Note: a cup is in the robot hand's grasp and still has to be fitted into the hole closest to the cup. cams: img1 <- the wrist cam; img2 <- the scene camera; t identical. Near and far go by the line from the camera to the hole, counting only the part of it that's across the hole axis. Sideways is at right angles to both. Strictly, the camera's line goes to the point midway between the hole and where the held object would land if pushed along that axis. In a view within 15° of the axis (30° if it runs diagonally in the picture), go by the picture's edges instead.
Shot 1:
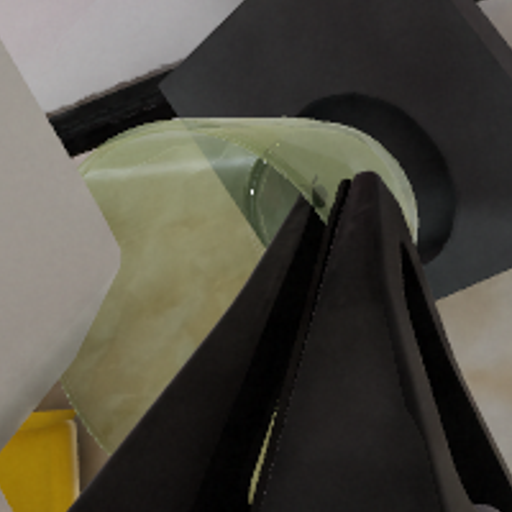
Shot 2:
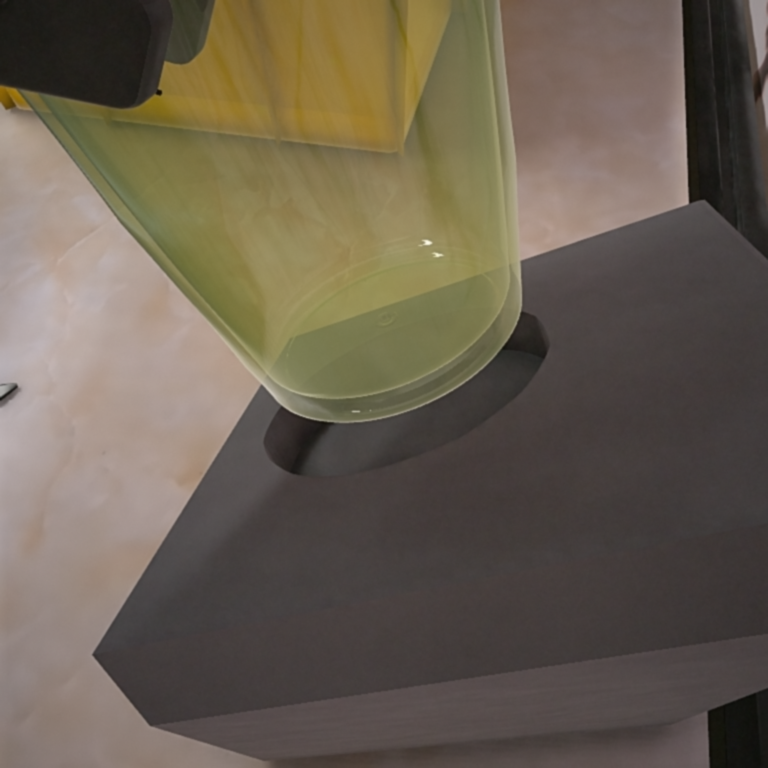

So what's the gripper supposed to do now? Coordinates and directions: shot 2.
Tilt the cup's back end 13.7° farther from the camera, pivoting on its leading end. Shift the cup 2 mm left and 11 mm closer to the camera. Then guide it straight in.
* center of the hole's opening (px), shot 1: (359, 186)
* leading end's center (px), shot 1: (329, 211)
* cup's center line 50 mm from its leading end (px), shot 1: (266, 256)
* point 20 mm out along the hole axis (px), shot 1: (333, 210)
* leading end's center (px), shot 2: (390, 330)
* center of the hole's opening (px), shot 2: (401, 380)
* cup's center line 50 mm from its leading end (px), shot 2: (305, 126)
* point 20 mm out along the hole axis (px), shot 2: (366, 302)
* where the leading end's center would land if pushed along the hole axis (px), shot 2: (402, 360)
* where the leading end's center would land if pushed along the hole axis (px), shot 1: (339, 201)
